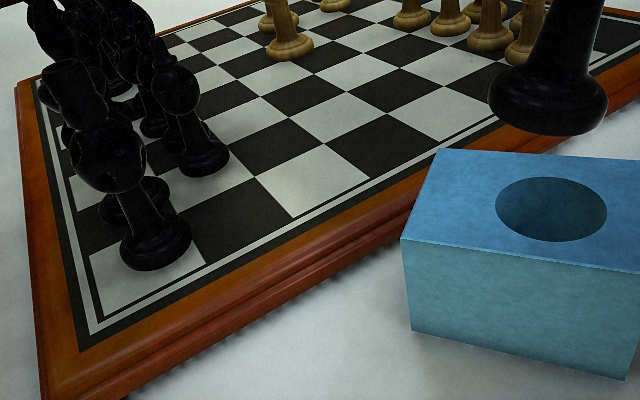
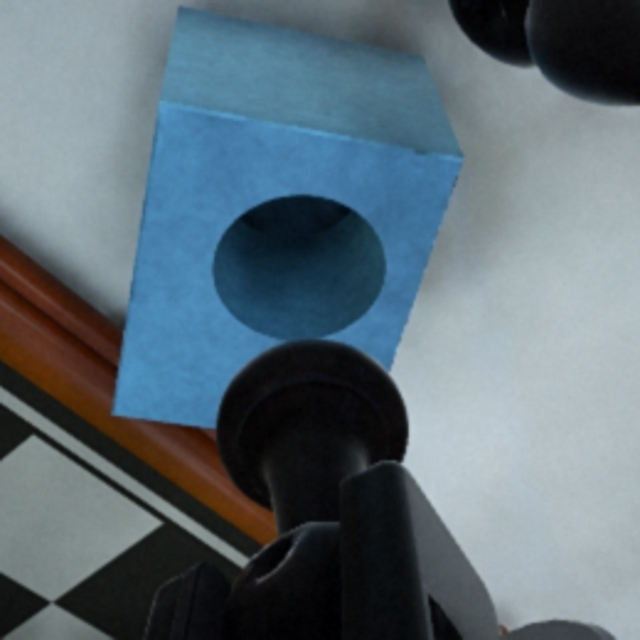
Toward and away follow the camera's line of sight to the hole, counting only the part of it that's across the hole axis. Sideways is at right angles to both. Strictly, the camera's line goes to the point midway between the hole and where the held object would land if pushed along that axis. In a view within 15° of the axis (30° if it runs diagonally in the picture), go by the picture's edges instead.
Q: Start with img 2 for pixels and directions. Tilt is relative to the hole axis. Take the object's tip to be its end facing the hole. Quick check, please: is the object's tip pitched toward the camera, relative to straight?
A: No
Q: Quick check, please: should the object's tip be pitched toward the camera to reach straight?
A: Yes
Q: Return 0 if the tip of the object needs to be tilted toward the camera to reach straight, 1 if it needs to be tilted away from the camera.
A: 0
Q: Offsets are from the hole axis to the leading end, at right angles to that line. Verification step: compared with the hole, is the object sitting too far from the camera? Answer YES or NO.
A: YES
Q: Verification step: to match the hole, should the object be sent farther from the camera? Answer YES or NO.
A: NO
